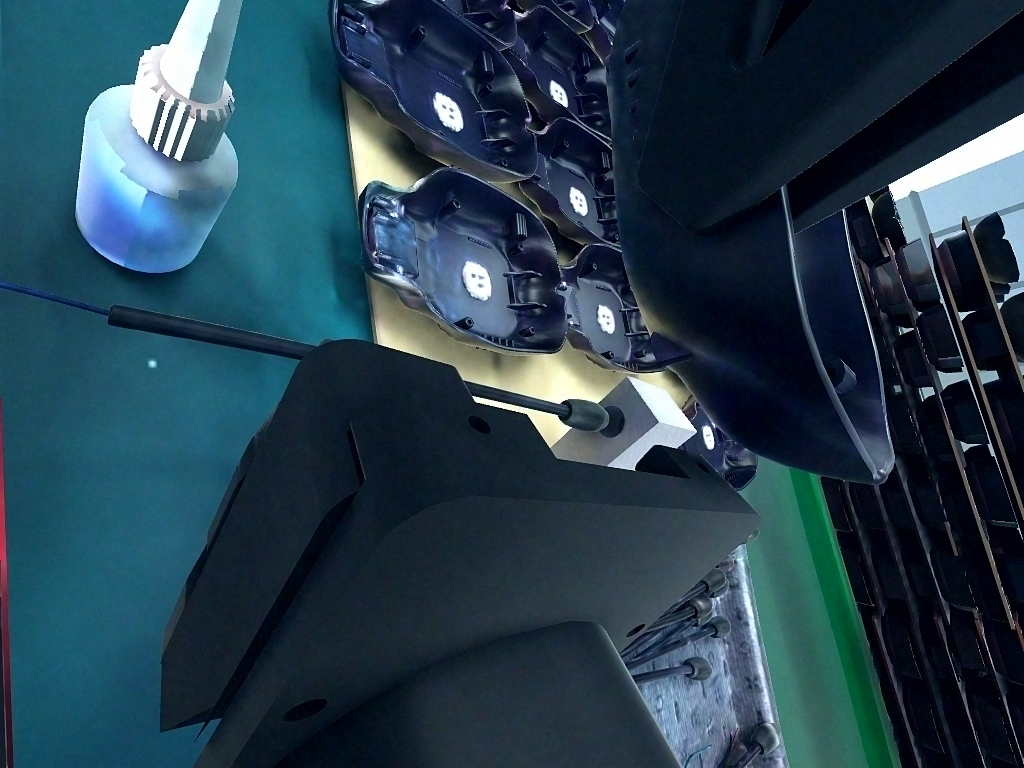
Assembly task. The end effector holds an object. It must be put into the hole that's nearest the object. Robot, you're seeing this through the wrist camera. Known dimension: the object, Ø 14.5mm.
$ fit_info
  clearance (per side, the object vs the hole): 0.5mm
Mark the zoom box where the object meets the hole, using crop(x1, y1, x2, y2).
crop(530, 370, 650, 490)
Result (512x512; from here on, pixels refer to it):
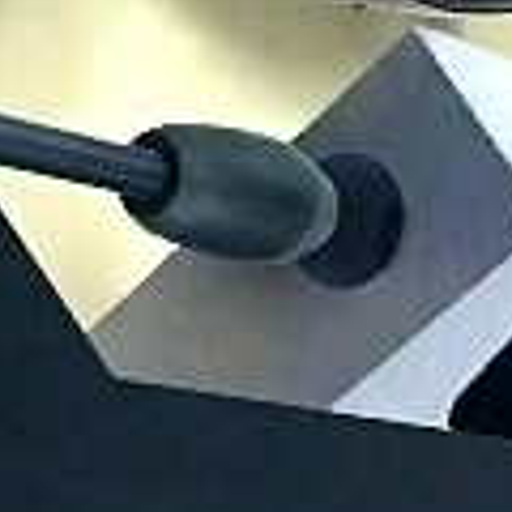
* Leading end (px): (303, 210)
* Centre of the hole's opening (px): (344, 220)
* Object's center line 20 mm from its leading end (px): (193, 187)
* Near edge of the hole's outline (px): (402, 234)
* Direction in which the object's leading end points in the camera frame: [0.72, 0.18, 0.67]
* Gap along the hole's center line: 2.3 mm
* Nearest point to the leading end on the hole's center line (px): (332, 217)
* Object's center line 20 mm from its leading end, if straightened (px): (194, 185)
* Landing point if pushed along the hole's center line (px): (315, 213)
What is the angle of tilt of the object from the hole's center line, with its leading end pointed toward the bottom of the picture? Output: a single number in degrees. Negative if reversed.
-1
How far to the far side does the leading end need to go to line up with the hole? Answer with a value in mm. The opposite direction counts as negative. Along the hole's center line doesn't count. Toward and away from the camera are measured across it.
-4.0
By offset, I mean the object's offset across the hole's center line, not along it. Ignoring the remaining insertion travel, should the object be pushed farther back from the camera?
No.
